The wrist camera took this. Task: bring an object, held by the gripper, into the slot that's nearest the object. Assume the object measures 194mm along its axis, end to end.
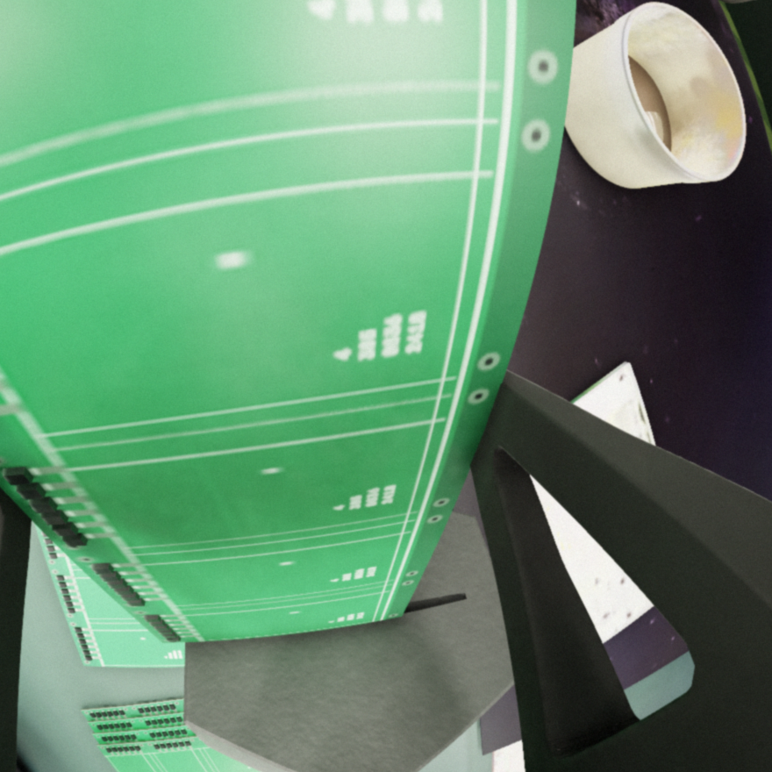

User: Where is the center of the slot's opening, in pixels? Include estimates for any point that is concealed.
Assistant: [348, 616]
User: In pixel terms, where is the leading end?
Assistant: [281, 632]
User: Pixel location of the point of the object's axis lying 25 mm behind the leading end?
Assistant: [275, 611]
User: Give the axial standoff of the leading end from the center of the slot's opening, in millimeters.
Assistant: 1
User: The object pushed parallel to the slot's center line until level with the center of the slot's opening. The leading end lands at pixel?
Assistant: [281, 634]
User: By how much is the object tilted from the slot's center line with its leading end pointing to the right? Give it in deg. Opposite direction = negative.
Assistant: 0
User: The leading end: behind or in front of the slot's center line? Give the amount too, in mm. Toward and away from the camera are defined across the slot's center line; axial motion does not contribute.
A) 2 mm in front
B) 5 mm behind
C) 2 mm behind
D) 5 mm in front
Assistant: D
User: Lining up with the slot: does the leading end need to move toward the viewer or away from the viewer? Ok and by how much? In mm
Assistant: 5 mm away
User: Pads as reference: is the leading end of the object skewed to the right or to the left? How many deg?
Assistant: 0°
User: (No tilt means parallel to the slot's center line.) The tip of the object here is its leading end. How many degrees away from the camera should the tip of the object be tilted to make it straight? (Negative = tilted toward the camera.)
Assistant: -9°
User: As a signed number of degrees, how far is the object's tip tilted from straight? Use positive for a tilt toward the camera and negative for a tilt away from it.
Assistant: -9°
